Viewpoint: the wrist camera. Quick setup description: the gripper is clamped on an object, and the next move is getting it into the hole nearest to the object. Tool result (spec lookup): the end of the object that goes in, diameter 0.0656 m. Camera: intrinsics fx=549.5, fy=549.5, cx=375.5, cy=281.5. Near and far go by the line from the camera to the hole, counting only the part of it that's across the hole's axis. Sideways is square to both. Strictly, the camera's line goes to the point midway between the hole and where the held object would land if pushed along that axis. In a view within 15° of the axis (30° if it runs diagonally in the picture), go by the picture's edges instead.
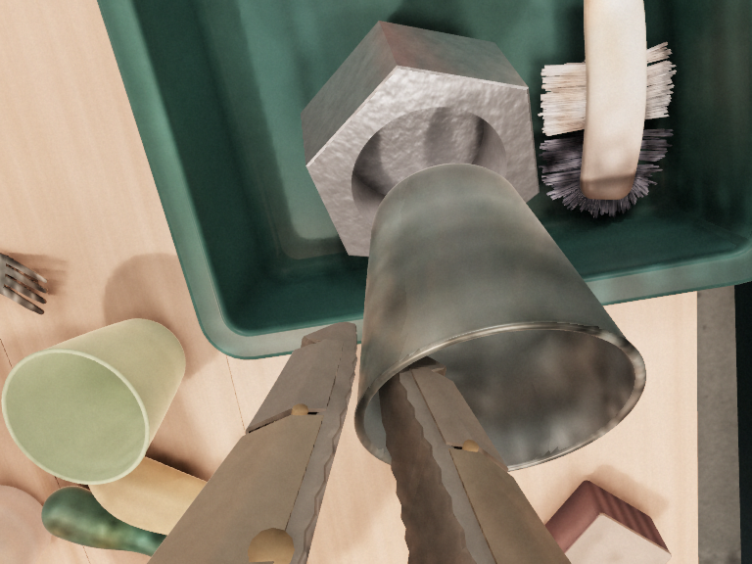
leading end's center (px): (445, 222)
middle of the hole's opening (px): (429, 180)
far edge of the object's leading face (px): (463, 268)
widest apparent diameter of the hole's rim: 160 px
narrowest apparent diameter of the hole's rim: 128 px
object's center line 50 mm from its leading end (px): (474, 327)
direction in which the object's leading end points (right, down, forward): [-0.09, -0.73, 0.68]
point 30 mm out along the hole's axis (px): (446, 225)
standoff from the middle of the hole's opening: 31.3 mm
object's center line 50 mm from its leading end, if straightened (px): (483, 323)
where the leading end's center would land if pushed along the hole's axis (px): (427, 174)
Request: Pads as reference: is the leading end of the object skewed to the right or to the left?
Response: left
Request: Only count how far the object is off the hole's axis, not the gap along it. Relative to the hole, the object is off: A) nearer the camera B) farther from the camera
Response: A
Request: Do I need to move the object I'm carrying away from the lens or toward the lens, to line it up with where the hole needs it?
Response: I need to move it away from the lens.
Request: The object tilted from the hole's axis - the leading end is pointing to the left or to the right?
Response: right
